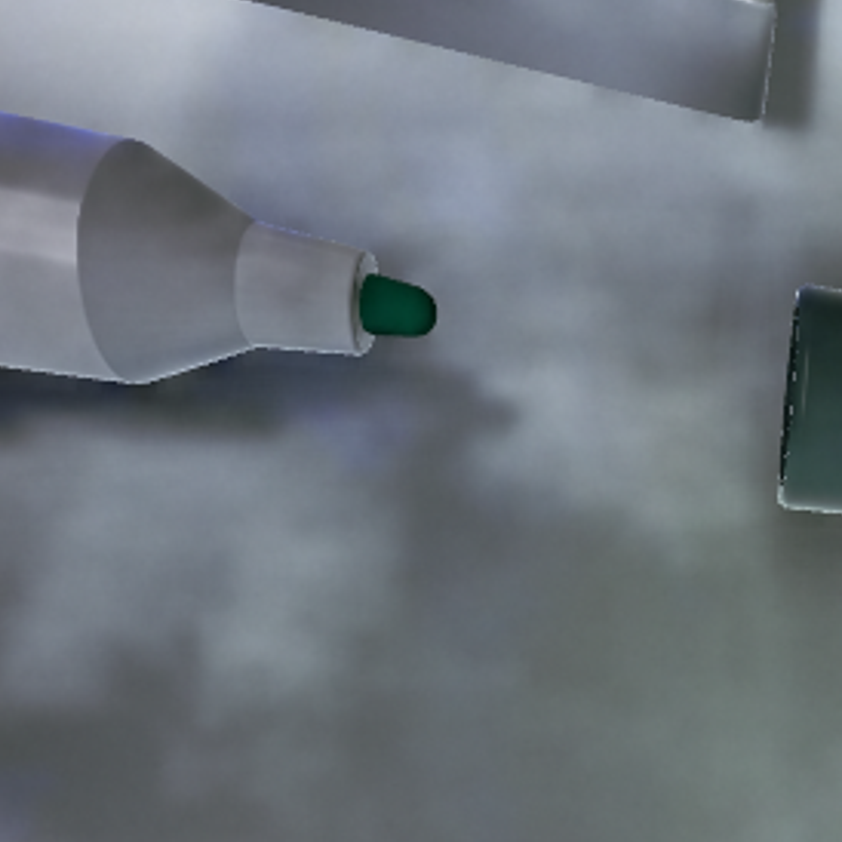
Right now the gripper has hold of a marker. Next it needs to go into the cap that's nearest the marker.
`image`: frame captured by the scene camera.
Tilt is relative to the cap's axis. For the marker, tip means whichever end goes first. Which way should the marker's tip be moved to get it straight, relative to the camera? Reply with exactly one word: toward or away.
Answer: toward
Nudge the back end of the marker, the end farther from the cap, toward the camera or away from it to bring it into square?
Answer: Away from it
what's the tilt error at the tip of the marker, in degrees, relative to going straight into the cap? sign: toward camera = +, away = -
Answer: -4°
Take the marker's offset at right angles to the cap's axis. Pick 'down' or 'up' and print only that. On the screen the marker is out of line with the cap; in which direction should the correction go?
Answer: down
